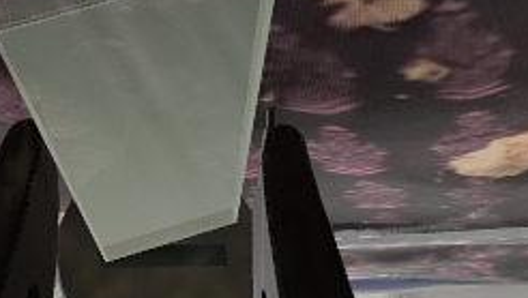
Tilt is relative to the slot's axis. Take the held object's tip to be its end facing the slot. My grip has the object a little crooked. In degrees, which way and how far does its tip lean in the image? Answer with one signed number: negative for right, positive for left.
-15°

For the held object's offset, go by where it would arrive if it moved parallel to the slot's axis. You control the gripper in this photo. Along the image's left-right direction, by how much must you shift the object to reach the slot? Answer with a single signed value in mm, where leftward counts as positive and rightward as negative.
-3.5 mm

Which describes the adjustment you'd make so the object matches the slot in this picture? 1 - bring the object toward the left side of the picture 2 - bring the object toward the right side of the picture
2

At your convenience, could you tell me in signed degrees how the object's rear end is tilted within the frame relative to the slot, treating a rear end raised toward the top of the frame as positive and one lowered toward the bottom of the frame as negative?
-2°

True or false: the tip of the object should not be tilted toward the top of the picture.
True

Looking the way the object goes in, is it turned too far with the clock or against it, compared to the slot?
Against it

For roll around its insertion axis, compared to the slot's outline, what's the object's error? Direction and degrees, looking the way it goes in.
Counterclockwise 13°

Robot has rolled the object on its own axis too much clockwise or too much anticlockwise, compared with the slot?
anticlockwise

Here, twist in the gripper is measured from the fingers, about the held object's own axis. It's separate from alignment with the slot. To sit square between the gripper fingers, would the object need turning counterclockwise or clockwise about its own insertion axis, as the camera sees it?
Clockwise

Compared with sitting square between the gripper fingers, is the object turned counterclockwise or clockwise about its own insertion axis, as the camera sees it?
Counterclockwise
